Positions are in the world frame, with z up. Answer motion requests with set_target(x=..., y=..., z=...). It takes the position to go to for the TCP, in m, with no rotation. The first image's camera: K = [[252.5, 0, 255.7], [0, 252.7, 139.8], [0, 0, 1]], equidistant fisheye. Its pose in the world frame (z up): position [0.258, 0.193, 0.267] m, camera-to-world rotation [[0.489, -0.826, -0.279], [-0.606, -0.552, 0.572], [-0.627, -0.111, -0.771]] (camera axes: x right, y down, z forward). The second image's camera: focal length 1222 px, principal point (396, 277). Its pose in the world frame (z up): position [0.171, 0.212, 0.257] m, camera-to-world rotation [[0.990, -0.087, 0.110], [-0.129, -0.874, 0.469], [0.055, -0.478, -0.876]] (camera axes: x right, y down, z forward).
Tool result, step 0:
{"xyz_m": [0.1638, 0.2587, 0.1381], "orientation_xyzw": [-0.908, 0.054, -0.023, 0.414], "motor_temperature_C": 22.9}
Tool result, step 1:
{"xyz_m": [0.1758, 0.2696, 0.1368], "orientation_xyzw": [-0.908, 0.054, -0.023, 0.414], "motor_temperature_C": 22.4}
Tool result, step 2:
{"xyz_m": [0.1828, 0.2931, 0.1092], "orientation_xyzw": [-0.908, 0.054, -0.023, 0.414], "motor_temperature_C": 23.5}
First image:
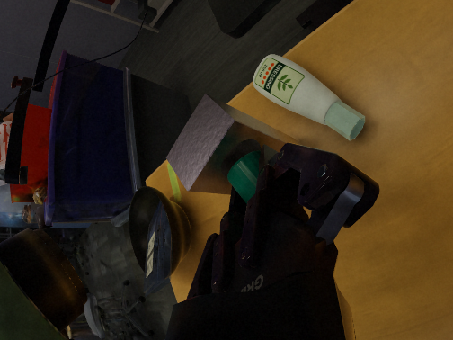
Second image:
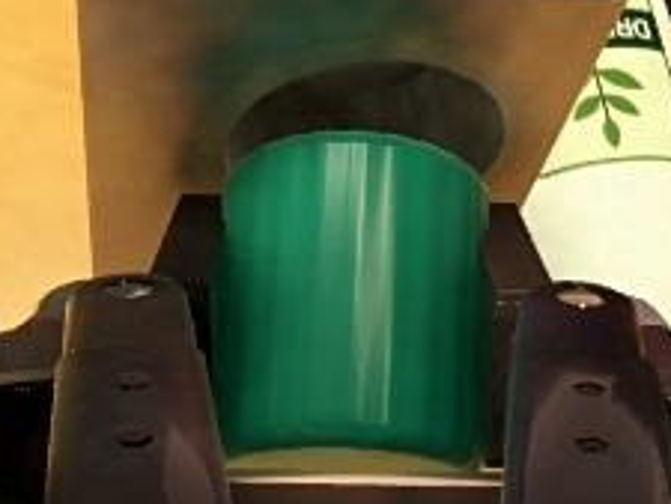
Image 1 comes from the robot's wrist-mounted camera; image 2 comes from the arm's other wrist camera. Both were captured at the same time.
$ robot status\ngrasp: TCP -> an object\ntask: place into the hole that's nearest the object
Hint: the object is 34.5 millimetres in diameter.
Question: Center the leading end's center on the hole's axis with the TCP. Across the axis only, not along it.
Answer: set_target(x=0.1845, y=0.2931, z=0.1105)
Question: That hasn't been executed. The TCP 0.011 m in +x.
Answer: set_target(x=0.1938, y=0.2931, z=0.1092)
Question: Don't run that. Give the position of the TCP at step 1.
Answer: [0.1758, 0.2696, 0.1368]
